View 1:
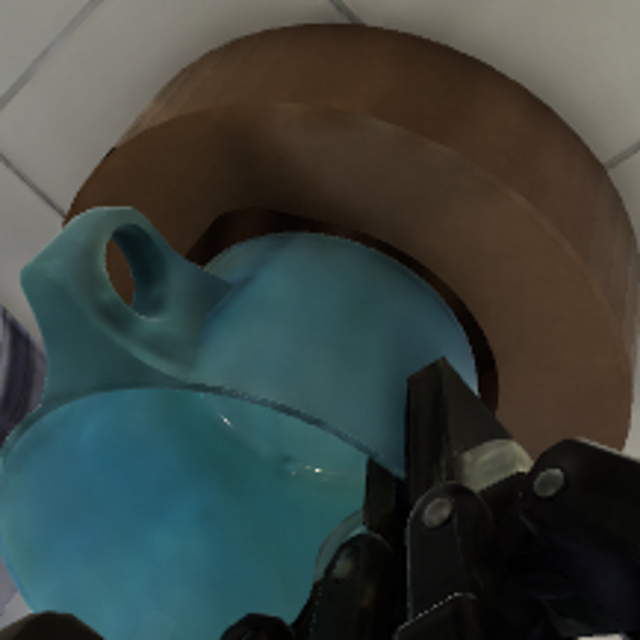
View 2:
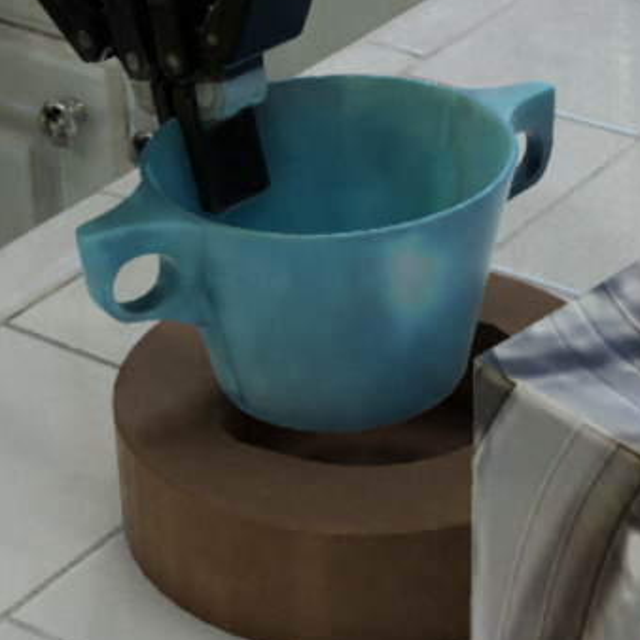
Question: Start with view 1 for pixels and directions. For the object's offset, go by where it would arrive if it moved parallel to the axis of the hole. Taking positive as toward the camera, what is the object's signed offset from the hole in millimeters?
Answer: +8.0 mm
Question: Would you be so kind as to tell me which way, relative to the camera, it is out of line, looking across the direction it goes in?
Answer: Toward the camera
